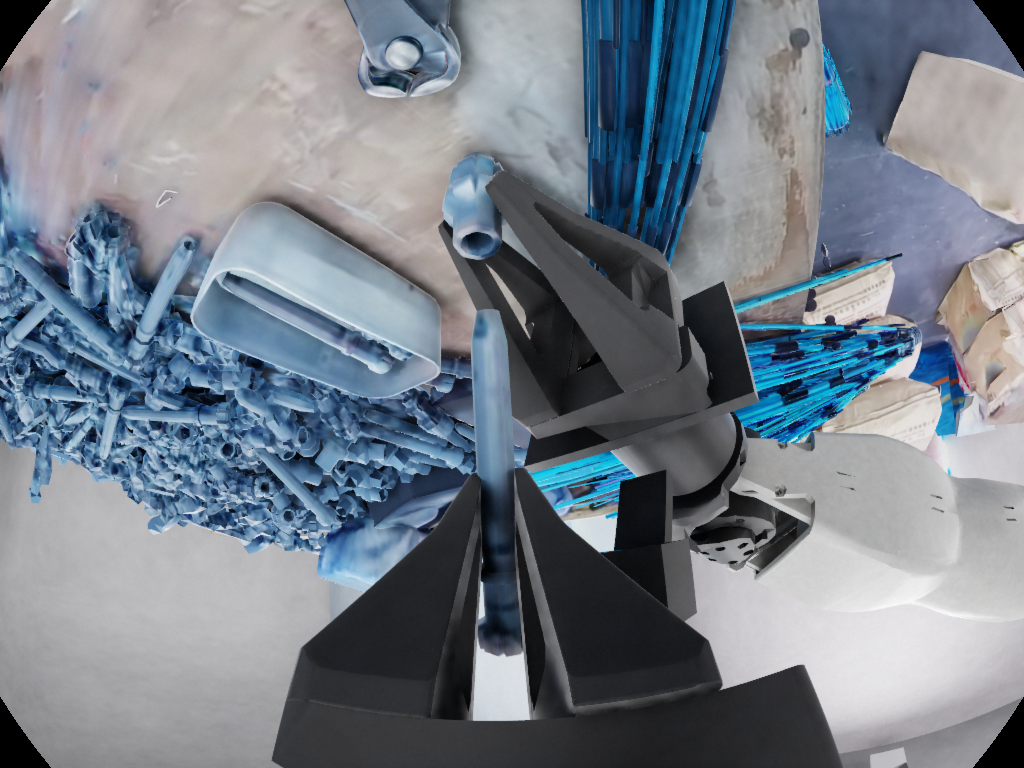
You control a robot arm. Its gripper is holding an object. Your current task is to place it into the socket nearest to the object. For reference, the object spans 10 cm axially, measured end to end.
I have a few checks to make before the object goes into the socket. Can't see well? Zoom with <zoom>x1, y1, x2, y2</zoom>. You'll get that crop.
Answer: <zoom>320, 140, 650, 470</zoom>
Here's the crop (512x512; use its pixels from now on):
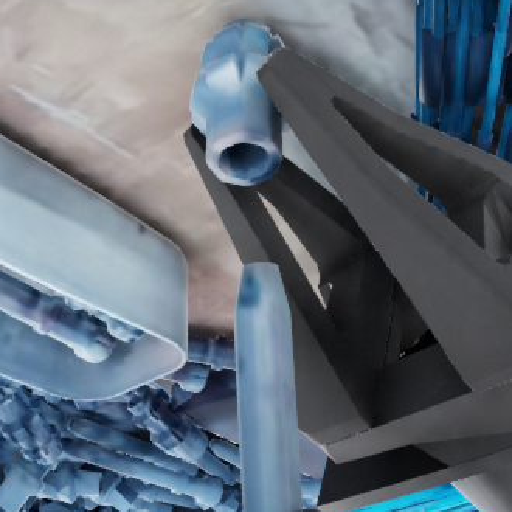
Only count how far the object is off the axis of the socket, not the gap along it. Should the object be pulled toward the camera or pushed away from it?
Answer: pulled
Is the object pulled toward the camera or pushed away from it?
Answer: pushed
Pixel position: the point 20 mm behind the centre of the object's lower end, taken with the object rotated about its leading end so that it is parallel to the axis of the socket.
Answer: (263, 363)
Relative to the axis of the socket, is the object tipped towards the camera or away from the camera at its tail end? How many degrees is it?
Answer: 20° away
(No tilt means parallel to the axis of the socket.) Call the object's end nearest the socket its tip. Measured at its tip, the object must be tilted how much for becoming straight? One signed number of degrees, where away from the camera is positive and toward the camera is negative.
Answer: +20°
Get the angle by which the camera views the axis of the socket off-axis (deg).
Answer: 45
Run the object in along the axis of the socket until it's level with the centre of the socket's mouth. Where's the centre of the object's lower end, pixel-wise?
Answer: (256, 181)
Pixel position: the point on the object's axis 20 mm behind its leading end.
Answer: (265, 374)
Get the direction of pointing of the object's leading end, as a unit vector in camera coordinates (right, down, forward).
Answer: [-0.06, -0.99, 0.09]
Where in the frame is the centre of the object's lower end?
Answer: (259, 267)
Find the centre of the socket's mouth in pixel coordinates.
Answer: (244, 161)
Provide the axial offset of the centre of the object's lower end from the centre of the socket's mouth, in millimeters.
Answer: 21.7
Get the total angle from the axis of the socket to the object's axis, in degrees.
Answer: 20
